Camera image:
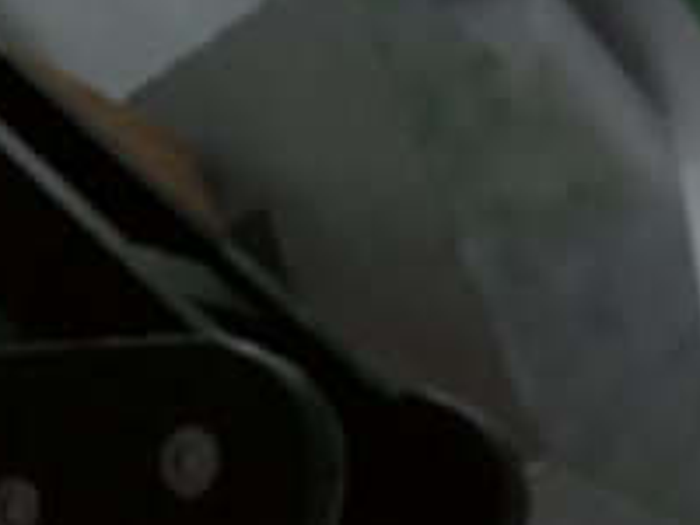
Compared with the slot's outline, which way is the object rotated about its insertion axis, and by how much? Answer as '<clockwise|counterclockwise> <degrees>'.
counterclockwise 6.0
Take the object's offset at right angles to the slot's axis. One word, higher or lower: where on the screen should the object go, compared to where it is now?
lower
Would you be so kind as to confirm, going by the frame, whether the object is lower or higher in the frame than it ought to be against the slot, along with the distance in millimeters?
Higher, 5 mm
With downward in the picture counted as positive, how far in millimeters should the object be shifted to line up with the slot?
+5 mm
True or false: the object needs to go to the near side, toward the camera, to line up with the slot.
True
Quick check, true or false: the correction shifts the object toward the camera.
True
